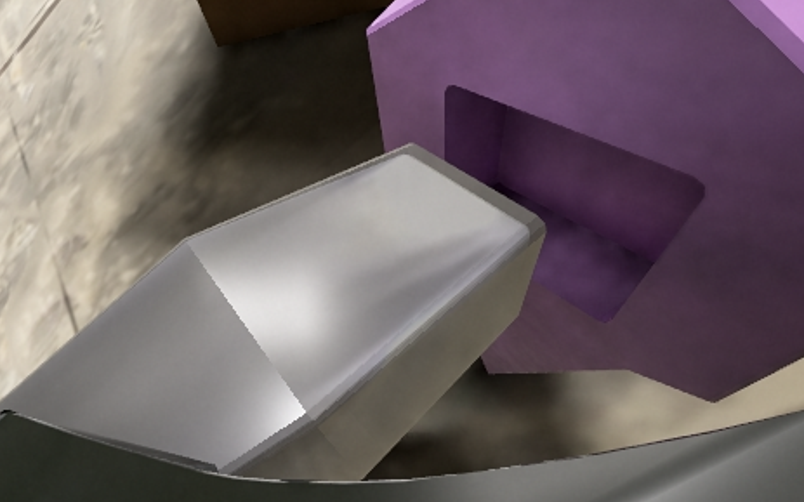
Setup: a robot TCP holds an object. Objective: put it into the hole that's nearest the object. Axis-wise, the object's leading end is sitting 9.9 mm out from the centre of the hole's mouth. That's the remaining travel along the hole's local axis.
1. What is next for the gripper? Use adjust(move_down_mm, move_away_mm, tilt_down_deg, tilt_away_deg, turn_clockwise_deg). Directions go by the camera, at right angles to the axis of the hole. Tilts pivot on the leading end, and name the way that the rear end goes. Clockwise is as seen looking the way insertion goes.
adjust(4.5, 0.2, 4, 1, 2)
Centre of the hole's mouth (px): (530, 211)
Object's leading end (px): (464, 233)
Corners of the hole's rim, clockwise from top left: (444, 81), (714, 184), (606, 326), (444, 224)
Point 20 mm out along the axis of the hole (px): (433, 287)
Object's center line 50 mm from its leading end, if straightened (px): (262, 396)
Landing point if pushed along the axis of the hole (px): (513, 194)
